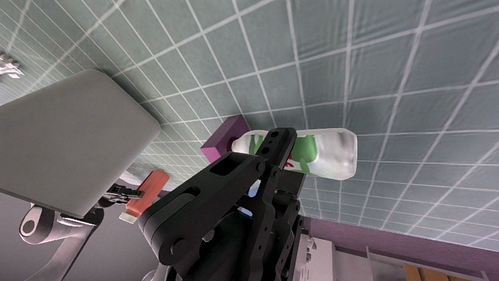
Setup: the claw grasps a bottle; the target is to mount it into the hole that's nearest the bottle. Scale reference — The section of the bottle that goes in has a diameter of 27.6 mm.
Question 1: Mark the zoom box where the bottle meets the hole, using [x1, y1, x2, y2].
[190, 80, 320, 210]
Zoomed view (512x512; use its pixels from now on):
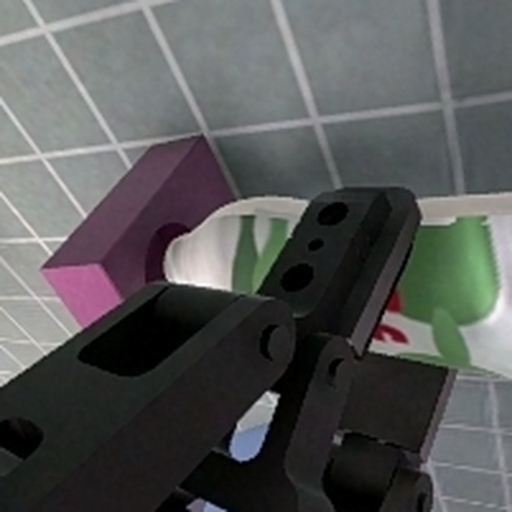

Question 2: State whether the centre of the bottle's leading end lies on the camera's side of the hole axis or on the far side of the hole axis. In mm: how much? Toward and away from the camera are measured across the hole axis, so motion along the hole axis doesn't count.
far side, 0.4 mm

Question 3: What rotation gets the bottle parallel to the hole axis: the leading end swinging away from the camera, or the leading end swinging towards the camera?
towards

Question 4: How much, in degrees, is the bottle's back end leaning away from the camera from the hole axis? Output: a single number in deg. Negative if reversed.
-8

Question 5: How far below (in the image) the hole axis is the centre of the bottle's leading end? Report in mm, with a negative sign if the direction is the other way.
-2.9

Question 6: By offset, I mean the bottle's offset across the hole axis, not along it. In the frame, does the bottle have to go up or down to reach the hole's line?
It has to go down in the frame.

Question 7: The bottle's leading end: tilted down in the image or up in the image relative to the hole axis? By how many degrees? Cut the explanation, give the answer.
up, 6 deg

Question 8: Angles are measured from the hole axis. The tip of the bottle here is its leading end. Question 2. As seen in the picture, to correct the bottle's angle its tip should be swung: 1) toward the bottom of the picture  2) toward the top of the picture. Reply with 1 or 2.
1

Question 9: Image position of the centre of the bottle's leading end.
(182,263)

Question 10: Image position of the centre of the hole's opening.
(178,272)

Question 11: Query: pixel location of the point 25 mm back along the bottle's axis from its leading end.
(246,267)

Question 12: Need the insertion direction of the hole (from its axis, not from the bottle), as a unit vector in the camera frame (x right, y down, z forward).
[-0.85, 0.09, 0.53]

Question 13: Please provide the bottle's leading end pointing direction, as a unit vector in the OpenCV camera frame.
[-0.77, -0.02, 0.64]

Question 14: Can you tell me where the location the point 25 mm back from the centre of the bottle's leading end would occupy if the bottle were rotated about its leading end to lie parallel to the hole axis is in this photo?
(252,257)

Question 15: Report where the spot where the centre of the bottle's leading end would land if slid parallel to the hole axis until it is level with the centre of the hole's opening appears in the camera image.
(178,263)

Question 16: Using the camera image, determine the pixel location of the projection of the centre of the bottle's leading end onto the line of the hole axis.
(182,272)
